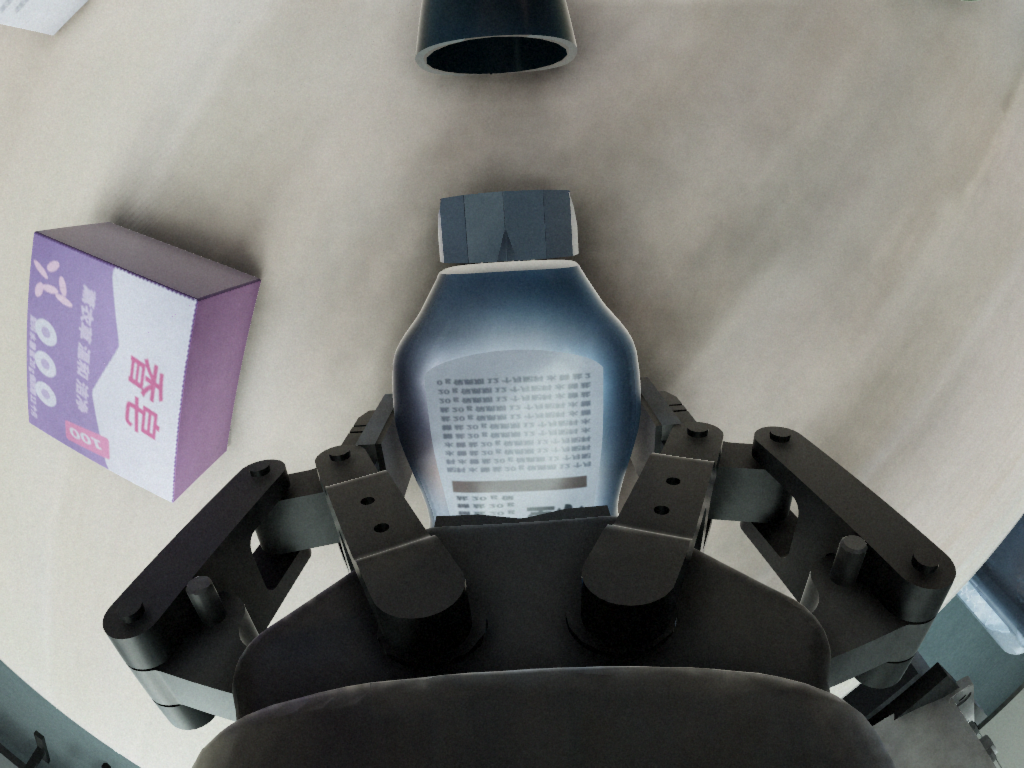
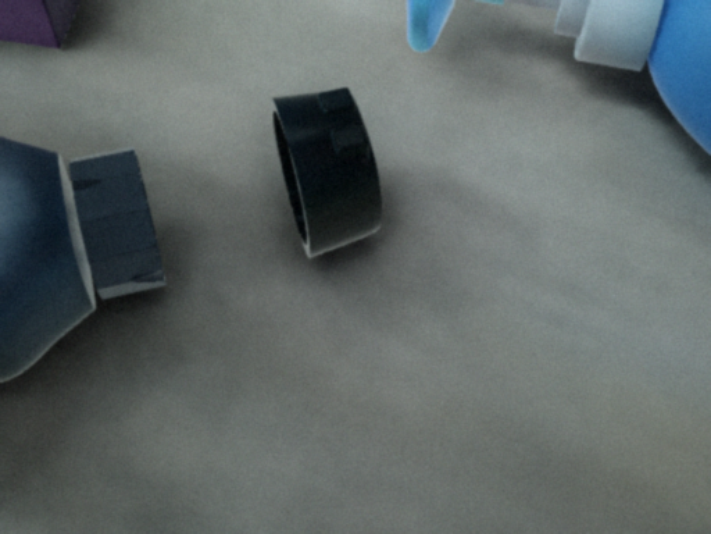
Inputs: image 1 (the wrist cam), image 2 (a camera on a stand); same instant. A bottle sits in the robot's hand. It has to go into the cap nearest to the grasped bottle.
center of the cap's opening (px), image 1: x=496, y=57
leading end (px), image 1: x=505, y=194
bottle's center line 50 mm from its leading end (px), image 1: x=516, y=384
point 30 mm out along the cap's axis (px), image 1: x=503, y=171
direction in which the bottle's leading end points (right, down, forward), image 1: [-0.06, -0.95, -0.30]
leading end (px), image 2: x=150, y=215
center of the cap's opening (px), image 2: x=290, y=178
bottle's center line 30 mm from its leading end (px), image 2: x=28, y=240
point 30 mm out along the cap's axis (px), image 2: x=172, y=205
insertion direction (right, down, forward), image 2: [0.96, -0.24, 0.13]
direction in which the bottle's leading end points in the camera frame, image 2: [0.96, -0.21, 0.18]
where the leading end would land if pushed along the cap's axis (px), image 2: x=290, y=182
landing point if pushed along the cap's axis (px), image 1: x=497, y=59
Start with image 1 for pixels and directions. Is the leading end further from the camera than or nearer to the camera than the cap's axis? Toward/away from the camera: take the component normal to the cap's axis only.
further
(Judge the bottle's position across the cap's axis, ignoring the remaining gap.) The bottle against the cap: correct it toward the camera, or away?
toward the camera
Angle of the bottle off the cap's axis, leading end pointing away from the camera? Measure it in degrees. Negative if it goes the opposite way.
3
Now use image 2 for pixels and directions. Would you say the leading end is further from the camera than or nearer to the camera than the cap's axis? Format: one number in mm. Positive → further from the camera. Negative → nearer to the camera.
2
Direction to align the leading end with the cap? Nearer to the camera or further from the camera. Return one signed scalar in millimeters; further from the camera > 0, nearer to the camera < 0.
-2
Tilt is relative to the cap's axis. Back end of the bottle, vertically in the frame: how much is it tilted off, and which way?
2°, up
